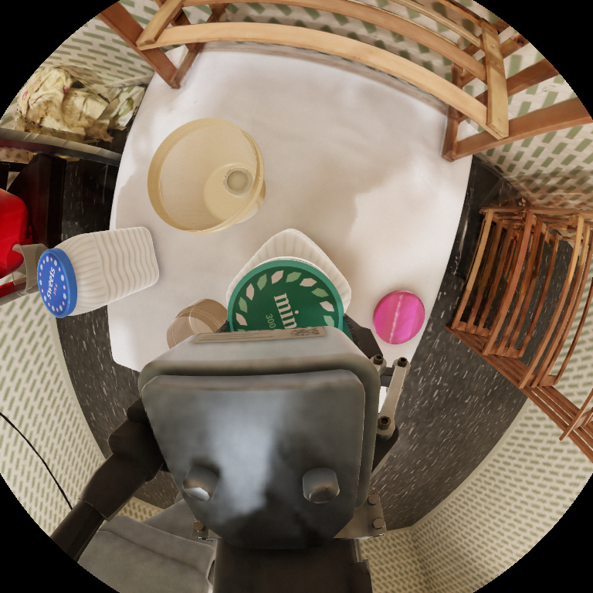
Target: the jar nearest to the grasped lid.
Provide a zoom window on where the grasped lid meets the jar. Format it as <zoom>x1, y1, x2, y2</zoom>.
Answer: <zoom>200, 190, 420, 410</zoom>
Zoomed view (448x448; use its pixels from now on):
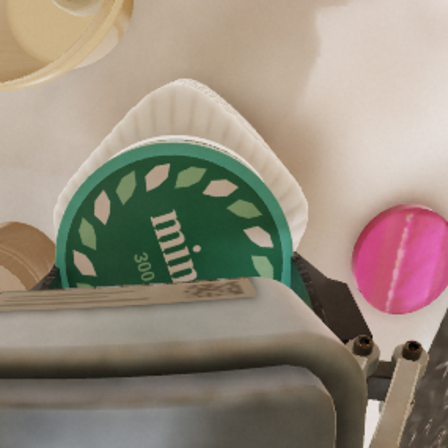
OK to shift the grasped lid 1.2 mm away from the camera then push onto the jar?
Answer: Not yet. That move goes the wrong way. Tilt the grasped lid's rear end 5 degrees away from the camera, pivoting on its leading end. Shift the grasped lid 1.2 mm toward the camera. Then guide it straight on.
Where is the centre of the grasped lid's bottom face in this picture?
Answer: (174, 256)
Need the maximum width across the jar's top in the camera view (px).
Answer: 216 px
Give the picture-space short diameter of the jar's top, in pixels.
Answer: 203 px
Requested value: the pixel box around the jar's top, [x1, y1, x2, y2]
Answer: [68, 140, 283, 342]
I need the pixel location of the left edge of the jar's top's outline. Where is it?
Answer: (68, 235)
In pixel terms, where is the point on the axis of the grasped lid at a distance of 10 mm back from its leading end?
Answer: (173, 264)
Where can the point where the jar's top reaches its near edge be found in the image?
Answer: (189, 139)
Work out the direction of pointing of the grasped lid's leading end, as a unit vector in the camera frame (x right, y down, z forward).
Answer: [0.00, -0.18, 0.98]
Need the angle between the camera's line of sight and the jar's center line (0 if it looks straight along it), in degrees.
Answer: 20 degrees
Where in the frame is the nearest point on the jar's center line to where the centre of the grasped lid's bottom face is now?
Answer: (175, 253)
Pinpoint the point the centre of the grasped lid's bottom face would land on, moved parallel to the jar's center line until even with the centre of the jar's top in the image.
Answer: (175, 251)
